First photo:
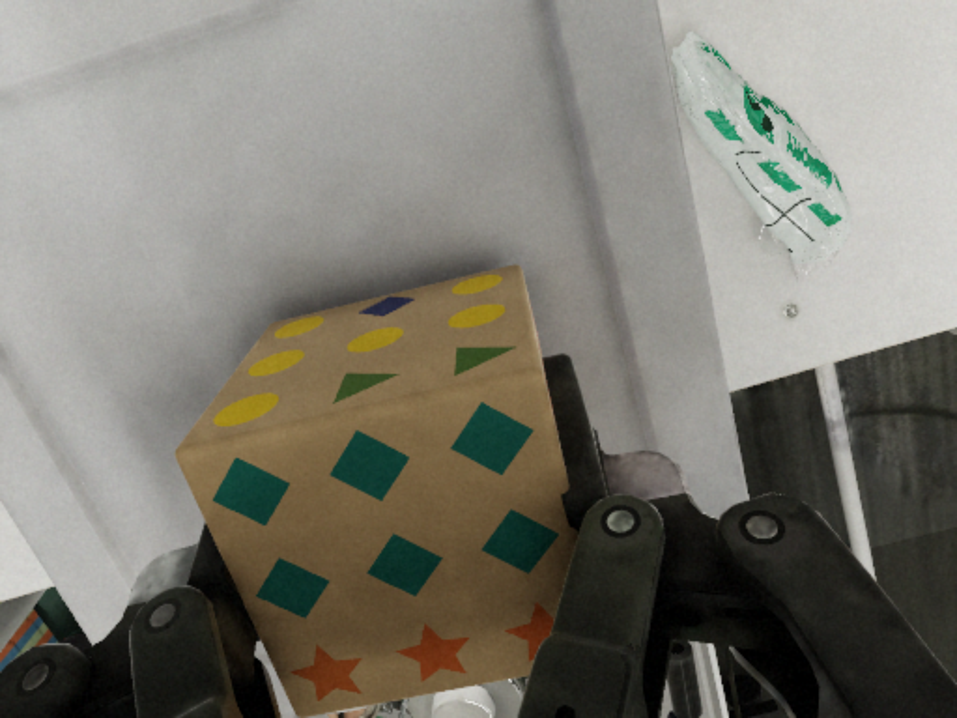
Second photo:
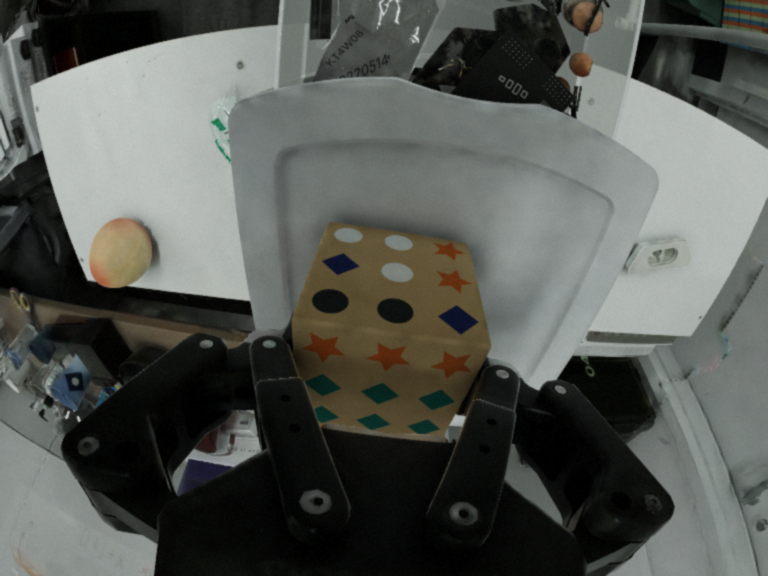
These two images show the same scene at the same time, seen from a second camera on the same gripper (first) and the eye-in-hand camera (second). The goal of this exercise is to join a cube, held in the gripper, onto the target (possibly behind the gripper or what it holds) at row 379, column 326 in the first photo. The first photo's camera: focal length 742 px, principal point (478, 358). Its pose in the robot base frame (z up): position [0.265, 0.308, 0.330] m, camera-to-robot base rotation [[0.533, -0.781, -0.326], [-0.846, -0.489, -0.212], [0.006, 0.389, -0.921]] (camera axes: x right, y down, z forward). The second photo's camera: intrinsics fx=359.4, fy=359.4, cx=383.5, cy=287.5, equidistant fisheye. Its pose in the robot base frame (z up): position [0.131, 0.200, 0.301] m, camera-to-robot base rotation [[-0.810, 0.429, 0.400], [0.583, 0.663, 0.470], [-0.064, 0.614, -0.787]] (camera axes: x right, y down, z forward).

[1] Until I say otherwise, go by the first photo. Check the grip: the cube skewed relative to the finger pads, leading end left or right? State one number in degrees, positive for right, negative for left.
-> -0.2
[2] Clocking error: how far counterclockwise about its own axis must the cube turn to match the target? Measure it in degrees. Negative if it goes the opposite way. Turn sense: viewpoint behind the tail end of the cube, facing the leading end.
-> +2.4
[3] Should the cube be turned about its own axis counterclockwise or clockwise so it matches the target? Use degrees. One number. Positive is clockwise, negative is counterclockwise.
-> -2.4
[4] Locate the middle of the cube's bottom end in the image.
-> (427, 406)
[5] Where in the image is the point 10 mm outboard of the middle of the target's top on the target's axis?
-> (318, 398)
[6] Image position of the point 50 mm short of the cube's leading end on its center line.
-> (408, 536)
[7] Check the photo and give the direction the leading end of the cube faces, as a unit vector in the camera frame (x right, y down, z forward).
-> [0.00, -0.39, 0.92]
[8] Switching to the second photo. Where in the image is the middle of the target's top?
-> (430, 307)
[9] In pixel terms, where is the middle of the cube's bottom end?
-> (388, 286)
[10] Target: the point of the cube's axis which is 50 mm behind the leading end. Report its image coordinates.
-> (381, 375)
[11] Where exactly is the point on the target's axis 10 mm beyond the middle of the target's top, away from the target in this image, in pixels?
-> (430, 322)
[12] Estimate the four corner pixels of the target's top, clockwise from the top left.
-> (277, 128), (621, 184), (510, 406), (296, 386)
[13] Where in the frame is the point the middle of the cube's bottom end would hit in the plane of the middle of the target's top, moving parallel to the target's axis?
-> (389, 282)
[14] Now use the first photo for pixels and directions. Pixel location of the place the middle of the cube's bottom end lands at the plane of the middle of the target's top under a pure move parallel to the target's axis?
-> (428, 401)
